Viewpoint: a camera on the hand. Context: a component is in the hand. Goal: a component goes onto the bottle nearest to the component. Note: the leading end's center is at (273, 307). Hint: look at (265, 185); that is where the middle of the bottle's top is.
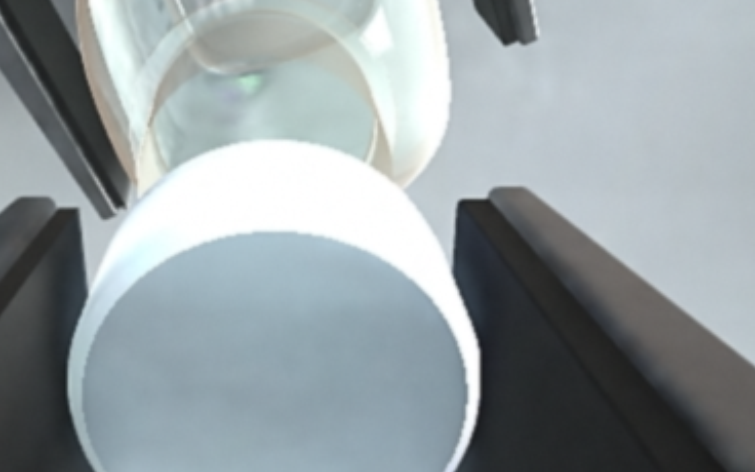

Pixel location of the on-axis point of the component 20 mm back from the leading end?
(274, 408)
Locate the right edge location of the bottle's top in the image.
(394, 181)
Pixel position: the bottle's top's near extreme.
(261, 54)
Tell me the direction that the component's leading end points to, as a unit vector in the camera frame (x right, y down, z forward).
[0.01, -0.47, 0.88]
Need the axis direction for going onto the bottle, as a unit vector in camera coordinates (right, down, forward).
[-0.01, -0.53, 0.85]
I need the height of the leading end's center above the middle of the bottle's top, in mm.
23.1 mm
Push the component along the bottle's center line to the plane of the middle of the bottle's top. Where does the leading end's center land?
(270, 218)
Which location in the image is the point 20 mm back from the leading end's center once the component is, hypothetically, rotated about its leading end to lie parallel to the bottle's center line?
(277, 420)
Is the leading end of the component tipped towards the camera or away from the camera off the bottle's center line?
away
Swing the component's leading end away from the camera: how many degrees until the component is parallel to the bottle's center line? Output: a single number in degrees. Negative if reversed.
-4
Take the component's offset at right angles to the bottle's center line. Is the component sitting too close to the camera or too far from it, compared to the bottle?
Too far
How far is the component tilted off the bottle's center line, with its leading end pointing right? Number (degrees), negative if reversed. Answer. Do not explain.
1
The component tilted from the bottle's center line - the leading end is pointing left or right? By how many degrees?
right, 1°
